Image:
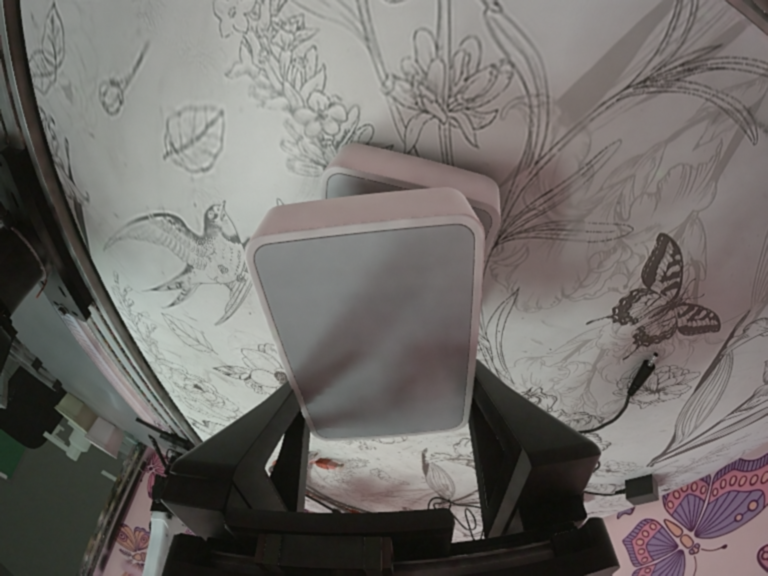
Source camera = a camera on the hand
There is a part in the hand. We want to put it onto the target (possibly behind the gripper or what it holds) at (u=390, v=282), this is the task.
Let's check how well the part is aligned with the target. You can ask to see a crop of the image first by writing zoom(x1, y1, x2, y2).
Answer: zoom(180, 40, 600, 460)
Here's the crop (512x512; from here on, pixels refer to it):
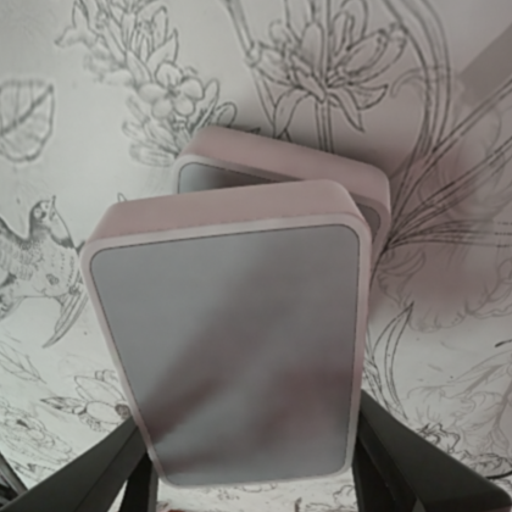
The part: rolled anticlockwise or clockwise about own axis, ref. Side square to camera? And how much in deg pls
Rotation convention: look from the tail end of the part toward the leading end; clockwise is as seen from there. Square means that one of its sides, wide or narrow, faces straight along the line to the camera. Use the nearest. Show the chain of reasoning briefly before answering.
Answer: Across its leading end, its midline runs from [137, 346] to [346, 327]
Square to the camera, that would run from [135, 339] to [346, 334]
So it's rolled about 5° anticlockwise
=> anticlockwise, 5 degrees
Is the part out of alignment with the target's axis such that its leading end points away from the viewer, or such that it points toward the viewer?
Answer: away
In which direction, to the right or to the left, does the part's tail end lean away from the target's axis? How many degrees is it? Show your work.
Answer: Leading end at [240, 337]
20 mm back along its center line: [241, 383]
If it were straight, that would be at [224, 390]
The difference has a component of 14.5 px to the right
At about 3.58 px/mm, that's 14.5 / 3.58 = 4.1 mm
Its tail end leans asin(4.1 / 20) = 12° that way, so its leading end points to the left
=> right, 12 degrees
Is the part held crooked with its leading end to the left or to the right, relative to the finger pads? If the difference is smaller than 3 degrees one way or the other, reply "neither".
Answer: neither
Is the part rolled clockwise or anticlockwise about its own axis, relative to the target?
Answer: anticlockwise
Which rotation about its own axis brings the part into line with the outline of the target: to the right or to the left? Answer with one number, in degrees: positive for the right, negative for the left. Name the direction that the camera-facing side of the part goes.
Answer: 15
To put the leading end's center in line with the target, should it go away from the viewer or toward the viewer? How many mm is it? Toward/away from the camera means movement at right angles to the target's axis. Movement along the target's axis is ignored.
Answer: away, 4.2 mm
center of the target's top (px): [256, 295]
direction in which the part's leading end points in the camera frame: [-0.03, -0.57, 0.82]
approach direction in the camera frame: [0.22, -0.70, 0.68]
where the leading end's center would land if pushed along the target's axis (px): [256, 286]
